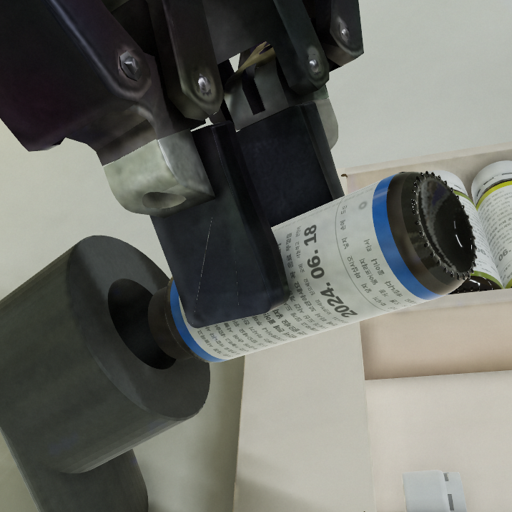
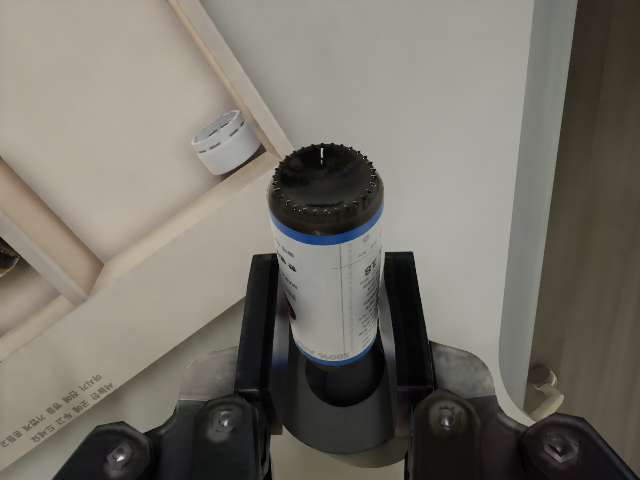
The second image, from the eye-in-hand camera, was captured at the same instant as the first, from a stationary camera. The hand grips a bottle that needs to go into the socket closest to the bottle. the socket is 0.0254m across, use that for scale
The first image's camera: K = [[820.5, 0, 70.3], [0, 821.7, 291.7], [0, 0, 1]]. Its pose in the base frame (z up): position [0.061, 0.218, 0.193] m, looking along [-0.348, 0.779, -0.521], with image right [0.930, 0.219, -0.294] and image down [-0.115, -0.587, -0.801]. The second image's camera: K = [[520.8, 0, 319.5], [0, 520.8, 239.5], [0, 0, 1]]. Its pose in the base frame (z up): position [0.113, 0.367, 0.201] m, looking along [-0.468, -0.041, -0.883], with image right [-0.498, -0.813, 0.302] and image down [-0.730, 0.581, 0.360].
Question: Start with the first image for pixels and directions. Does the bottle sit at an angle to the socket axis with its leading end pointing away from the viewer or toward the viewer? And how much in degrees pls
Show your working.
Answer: If it were straight, the bottle would be seen about 61° from end-on
It's seen about 47° from end-on
Its tail end leans 61 - 47 = 14° toward the viewer, so its leading end points away from the viewer
Final answer: 14° away
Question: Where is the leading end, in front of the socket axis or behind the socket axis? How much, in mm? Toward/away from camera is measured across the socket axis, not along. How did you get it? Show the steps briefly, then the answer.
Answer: The first image: leading end at (175, 323), socket at (143, 323)
The second image: leading end at (335, 344), socket at (344, 364)
Let g be the gap along the axis, d the offset away from the first image's camera, and s the offset downward in the first image
s ≈ 4.1 mm
In the first image it looks 6.5 mm out along the axis: 0.86 g + 0.51 d - 0.01 s = 6.5
In the second image it looks 2.3 mm across the axis (right is positive): -0.81 d + 0.59 s = 2.3
Solving: g = 7.5 mm, d = 0.1 mm
Final answer: 0.1 mm behind
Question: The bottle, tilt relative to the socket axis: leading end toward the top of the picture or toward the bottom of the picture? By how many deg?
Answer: 8° up
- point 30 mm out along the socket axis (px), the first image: (239, 263)
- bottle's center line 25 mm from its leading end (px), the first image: (254, 294)
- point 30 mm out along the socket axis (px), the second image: (314, 333)
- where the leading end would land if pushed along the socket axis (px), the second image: (342, 351)
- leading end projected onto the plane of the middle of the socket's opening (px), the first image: (152, 337)
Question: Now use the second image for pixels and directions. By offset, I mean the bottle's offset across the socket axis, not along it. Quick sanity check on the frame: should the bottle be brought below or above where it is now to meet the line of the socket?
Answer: Below
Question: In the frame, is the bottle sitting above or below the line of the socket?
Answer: Above
